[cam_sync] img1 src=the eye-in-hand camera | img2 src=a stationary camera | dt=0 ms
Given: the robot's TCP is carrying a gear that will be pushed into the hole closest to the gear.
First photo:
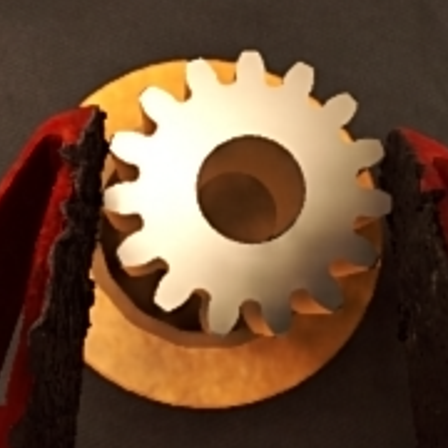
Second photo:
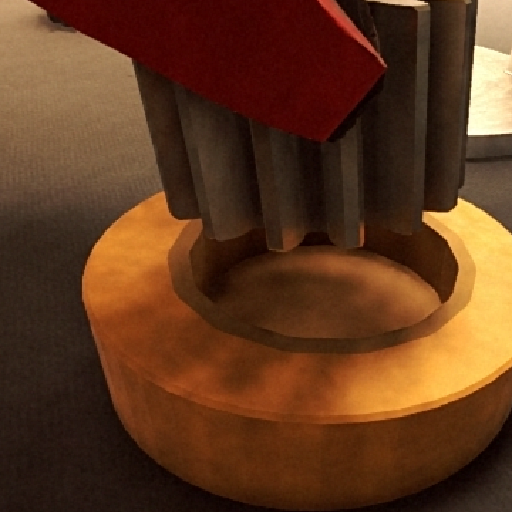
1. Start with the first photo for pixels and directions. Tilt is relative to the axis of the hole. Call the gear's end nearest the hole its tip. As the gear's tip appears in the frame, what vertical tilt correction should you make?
Tip tilted down
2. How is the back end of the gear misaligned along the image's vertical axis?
Tilted down
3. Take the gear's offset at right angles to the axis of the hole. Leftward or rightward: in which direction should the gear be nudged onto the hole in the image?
Leftward
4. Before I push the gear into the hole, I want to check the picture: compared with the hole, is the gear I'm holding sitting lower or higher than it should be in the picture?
lower
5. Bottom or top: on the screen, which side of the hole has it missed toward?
bottom
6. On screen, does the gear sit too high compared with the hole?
No
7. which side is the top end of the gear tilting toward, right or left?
left
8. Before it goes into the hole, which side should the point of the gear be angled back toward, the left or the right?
It should be angled back toward the left.
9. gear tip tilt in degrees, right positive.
3
